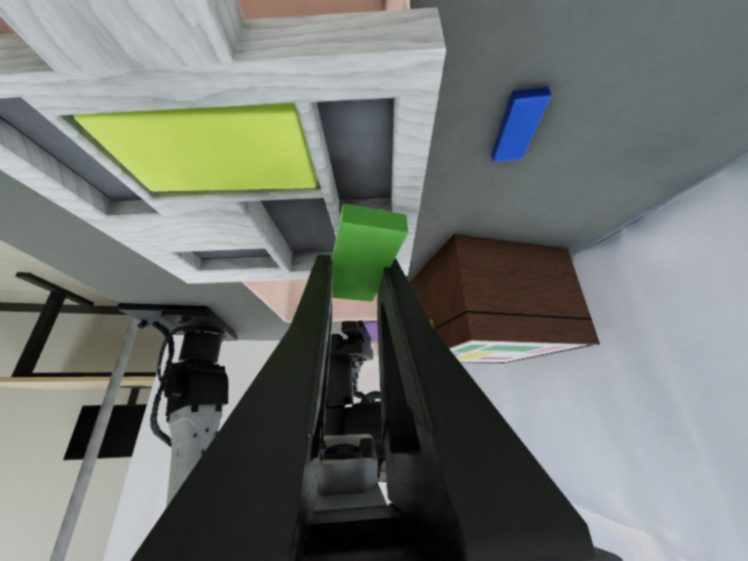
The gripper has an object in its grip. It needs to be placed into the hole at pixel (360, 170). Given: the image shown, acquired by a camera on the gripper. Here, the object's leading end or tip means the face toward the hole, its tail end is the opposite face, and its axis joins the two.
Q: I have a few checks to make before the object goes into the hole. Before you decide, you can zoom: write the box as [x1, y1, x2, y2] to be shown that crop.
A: [160, 50, 470, 360]
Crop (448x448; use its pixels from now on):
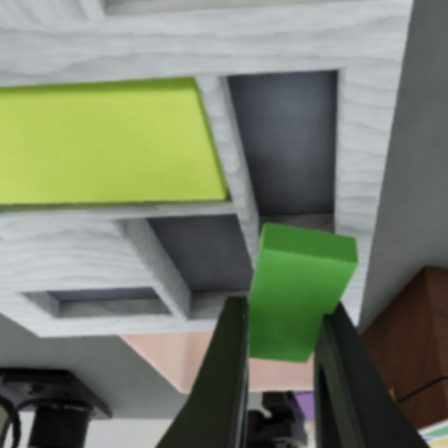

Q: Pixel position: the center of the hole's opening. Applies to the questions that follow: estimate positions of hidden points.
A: (289, 174)

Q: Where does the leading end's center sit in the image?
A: (289, 292)

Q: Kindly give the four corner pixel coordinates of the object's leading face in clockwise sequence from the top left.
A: (264, 219), (357, 235), (306, 341), (240, 334)

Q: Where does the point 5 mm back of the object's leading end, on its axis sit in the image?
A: (289, 309)

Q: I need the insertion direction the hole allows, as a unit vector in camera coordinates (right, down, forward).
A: [-0.02, -0.92, 0.40]

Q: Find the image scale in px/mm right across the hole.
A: 4.5

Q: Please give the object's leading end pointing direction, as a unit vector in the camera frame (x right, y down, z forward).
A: [-0.02, -0.85, 0.53]

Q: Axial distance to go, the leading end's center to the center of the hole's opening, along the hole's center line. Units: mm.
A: 20 mm

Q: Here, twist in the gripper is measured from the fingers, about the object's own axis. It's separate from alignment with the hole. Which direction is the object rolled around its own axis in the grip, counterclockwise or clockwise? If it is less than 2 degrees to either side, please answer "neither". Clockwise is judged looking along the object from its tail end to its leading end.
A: Clockwise

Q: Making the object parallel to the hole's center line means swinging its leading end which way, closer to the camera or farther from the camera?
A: Closer

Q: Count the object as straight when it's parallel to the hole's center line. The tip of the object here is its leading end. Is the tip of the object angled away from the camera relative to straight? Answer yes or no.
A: yes

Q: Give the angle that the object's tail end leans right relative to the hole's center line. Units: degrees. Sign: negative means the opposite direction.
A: 0

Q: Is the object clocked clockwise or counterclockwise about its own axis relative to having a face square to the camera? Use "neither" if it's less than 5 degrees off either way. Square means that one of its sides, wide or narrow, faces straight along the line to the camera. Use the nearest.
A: Clockwise

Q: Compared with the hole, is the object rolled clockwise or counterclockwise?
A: Clockwise

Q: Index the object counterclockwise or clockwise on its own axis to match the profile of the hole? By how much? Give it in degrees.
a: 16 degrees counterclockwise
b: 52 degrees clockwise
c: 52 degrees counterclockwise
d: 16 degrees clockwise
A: a

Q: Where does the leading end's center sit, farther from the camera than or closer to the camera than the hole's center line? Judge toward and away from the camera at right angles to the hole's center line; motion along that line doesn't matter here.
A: Farther

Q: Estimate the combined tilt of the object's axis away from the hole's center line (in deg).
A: 8 degrees
